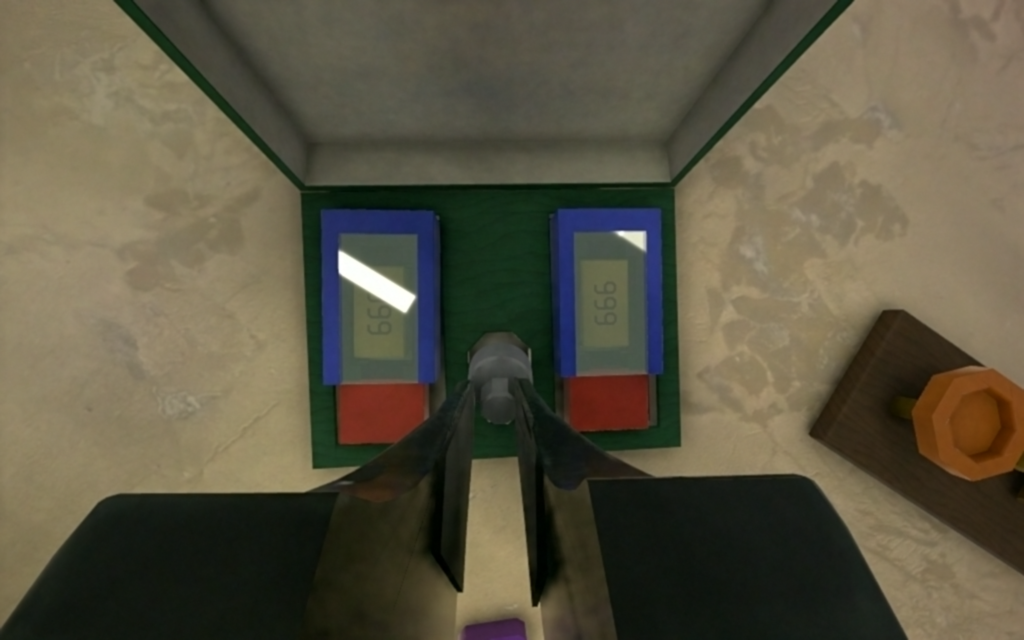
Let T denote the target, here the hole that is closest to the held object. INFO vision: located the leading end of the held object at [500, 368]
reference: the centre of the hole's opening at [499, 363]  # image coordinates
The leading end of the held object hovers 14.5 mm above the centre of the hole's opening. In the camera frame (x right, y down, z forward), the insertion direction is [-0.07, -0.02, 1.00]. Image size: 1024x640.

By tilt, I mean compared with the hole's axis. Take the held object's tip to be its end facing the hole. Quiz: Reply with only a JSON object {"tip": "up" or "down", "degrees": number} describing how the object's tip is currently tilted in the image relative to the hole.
{"tip": "up", "degrees": 24}
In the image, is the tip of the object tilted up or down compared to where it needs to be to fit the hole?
up
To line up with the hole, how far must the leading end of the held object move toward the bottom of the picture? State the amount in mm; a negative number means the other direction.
-0.2
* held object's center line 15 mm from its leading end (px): [500, 389]
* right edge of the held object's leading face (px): [530, 369]
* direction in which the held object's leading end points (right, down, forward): [-0.02, -0.42, 0.91]
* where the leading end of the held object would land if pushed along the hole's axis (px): [499, 364]
